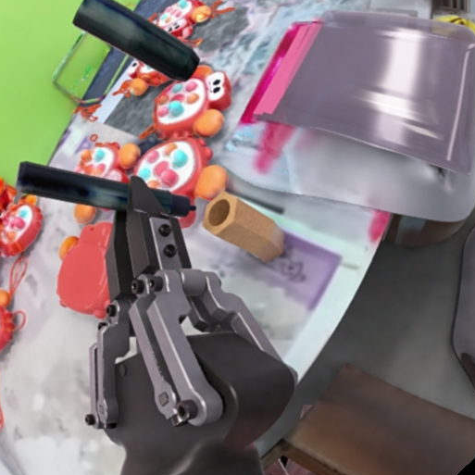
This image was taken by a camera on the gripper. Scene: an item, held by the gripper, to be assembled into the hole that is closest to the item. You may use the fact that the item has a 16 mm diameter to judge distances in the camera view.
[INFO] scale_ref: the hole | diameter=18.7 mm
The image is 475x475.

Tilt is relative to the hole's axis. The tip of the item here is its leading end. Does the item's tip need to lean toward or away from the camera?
It needs to lean toward the camera.
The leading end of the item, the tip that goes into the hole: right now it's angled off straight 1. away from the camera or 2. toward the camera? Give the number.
1
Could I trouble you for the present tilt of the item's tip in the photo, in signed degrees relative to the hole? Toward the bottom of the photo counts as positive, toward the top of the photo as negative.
-16°
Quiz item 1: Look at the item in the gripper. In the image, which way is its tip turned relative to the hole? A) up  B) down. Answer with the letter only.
A
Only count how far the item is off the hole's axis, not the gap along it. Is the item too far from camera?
No
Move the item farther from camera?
Yes
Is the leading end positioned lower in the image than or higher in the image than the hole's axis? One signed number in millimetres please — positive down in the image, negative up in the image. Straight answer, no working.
5
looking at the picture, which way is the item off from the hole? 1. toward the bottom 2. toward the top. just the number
1
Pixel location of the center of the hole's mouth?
[218, 212]
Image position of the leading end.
[195, 208]
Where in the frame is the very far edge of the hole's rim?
[210, 208]
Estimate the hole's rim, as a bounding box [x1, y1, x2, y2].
[208, 199, 229, 226]
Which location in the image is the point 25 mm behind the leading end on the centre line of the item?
[159, 203]
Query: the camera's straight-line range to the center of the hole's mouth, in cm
19.9 cm
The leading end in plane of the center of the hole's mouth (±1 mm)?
no
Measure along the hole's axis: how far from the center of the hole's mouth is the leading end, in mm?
19 mm
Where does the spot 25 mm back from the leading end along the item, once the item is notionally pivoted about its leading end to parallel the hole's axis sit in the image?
[163, 190]
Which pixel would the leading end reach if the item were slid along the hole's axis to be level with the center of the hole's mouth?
[217, 220]
